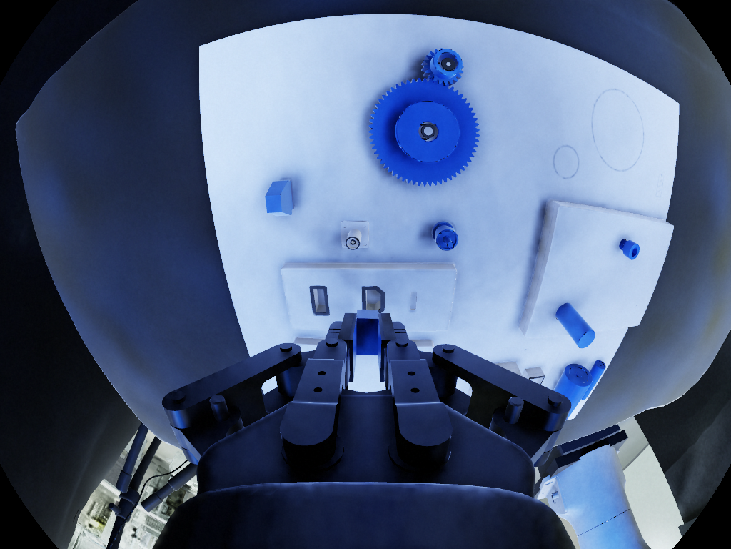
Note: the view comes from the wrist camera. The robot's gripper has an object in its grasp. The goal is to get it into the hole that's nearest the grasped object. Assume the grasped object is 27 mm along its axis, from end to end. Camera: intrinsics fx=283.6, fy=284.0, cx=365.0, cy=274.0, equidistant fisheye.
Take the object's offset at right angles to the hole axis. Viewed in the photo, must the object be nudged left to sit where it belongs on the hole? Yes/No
No
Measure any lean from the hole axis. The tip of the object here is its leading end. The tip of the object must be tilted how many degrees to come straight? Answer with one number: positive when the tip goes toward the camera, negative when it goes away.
+20°
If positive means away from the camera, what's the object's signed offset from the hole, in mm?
+2.9 mm
